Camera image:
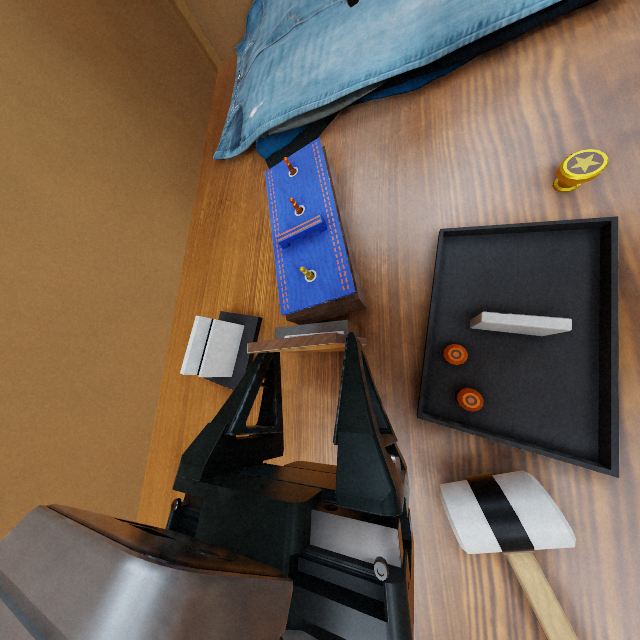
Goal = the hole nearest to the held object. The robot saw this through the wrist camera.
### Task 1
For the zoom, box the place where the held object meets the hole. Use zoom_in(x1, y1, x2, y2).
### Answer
zoom_in(250, 240, 450, 440)
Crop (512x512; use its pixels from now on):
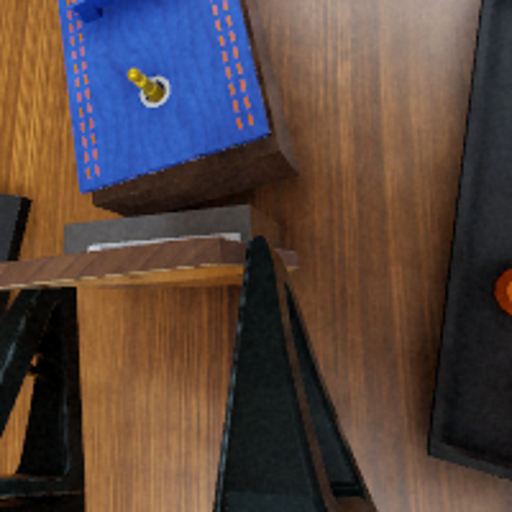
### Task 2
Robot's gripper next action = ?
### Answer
Swing the held object's rear end 4° up in the image and 2° farther from the camera, pivoting on its leading end. Roll it 2° clockwise, as seen from its rear end. Shift the held object 32.4 mm farther from the camera. Then push it straight in.
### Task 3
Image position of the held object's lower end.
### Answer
[226, 268]
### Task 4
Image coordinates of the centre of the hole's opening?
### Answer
[159, 250]
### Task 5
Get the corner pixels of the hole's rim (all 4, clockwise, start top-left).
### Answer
[100, 246], [224, 235], [225, 254], [100, 263]
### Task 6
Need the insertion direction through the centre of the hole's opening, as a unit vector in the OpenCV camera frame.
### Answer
[0.40, 0.19, 0.90]
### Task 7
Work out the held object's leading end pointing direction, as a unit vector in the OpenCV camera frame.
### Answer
[0.38, 0.12, 0.92]
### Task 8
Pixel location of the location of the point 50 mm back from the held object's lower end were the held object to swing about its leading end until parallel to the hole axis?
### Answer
[175, 255]
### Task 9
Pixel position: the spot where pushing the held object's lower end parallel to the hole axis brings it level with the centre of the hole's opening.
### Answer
[228, 268]
